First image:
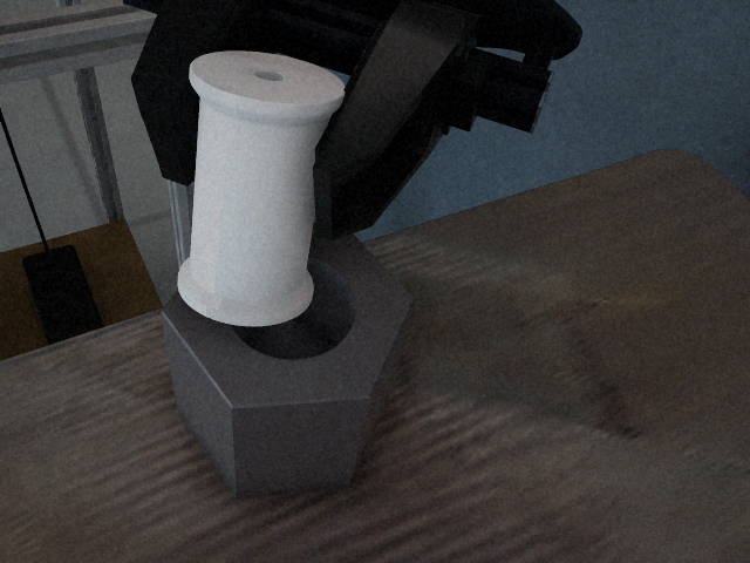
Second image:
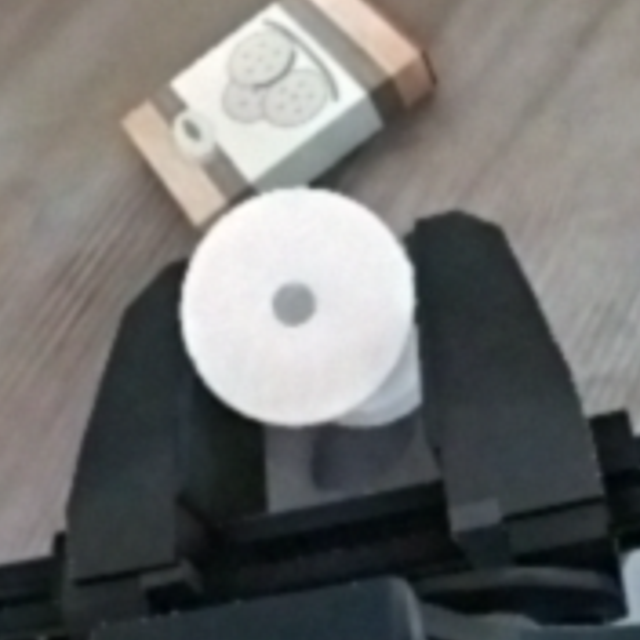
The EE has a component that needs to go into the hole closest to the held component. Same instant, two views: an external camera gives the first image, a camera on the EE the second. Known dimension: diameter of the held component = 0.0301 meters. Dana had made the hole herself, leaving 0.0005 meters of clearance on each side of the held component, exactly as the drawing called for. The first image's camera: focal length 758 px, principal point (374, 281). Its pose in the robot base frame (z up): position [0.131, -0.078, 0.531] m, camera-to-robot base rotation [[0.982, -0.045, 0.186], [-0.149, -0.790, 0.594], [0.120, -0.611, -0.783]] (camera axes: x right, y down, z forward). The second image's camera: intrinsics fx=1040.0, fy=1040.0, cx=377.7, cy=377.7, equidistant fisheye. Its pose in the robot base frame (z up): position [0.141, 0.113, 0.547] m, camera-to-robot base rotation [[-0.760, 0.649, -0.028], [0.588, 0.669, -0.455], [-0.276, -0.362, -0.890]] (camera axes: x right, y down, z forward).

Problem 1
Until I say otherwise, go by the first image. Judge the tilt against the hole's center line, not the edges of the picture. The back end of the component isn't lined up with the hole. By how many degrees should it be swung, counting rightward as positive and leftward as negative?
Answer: -5°
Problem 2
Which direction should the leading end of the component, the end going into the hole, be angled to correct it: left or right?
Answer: right
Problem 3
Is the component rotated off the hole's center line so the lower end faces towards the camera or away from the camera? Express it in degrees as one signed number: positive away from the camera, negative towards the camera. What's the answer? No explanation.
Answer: -20
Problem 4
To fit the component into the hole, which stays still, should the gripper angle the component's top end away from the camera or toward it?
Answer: Angle the top end 20 degrees toward the camera.
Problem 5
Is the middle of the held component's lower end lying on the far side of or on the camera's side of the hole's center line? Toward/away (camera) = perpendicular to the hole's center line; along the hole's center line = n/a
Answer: camera's side
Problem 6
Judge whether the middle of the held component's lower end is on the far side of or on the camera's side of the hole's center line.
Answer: camera's side
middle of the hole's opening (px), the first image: (292, 304)
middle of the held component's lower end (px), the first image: (246, 287)
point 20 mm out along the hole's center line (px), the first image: (295, 250)
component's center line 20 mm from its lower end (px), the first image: (254, 209)
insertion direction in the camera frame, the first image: [-0.12, 0.61, 0.78]
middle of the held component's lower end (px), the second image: (361, 337)
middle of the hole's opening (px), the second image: (337, 406)
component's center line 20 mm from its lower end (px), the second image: (338, 326)
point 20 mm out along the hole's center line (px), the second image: (298, 364)
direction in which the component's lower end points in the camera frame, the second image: [0.16, 0.04, 0.99]
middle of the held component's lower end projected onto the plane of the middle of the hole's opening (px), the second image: (377, 360)
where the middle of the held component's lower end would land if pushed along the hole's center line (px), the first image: (246, 313)
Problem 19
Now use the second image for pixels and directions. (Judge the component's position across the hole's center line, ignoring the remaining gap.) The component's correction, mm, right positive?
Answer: -7.4 mm
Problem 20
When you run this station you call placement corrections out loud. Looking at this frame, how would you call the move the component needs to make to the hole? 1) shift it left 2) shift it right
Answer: 1
